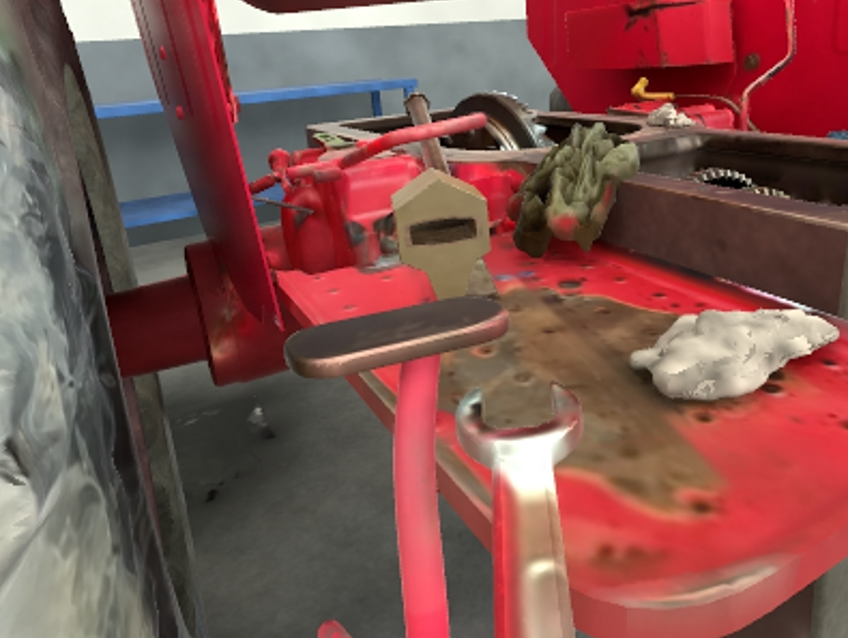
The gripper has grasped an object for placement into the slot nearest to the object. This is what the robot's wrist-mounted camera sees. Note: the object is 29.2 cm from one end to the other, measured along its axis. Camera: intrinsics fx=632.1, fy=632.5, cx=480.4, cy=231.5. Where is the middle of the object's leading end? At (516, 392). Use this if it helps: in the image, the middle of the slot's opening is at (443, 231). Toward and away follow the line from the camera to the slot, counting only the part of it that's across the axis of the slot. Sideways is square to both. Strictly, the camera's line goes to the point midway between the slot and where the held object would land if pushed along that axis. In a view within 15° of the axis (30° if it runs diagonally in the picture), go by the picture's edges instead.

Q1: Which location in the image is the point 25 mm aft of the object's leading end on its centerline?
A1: (520, 444)
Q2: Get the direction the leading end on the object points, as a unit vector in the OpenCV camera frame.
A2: [0.02, -0.30, 0.95]
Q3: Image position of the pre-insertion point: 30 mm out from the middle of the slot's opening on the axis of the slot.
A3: (450, 245)
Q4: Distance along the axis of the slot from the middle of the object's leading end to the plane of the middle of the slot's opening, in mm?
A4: Unclear from this far: probably 170 to 209 mm. A closer look would settle it.
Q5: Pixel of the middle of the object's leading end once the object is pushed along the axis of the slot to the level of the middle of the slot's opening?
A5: (438, 225)
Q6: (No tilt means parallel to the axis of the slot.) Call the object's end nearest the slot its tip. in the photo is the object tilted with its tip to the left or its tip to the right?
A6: right
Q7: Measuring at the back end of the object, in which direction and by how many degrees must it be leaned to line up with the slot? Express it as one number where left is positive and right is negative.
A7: -11°
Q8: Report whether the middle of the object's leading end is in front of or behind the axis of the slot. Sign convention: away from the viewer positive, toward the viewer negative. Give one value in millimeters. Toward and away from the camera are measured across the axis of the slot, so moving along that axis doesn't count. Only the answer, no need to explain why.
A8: -4.7
